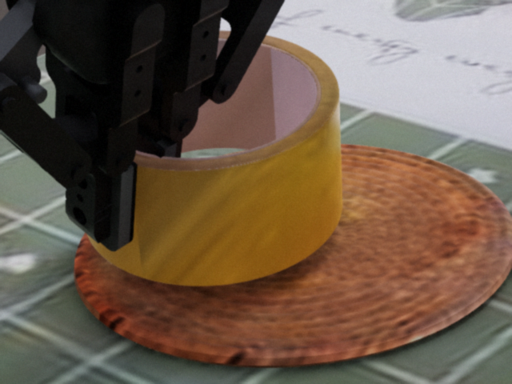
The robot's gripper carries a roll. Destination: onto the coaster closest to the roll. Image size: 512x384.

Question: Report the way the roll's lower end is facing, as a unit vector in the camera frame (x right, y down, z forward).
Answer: [0.06, 0.82, 0.56]
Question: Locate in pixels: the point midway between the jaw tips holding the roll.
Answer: (121, 206)
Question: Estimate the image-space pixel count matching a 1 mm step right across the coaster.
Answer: 2.8
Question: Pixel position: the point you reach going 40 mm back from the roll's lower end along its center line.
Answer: (204, 110)
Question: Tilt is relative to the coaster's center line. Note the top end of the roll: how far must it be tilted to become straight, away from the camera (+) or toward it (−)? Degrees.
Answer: 8°
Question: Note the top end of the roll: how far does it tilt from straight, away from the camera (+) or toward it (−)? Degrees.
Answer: -8°
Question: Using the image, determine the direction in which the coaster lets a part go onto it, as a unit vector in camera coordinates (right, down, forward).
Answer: [0.08, 0.89, 0.45]
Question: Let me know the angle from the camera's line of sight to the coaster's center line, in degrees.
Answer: 62 degrees
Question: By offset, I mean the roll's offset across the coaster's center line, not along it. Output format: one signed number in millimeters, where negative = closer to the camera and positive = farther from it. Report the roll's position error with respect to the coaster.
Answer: 4.4
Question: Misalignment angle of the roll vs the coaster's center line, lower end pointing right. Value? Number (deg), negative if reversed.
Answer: -1
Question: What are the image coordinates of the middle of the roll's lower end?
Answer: (213, 207)
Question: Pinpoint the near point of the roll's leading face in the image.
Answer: (217, 286)
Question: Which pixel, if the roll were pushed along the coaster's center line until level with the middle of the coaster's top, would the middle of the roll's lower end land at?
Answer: (216, 235)
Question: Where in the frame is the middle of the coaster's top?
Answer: (292, 234)
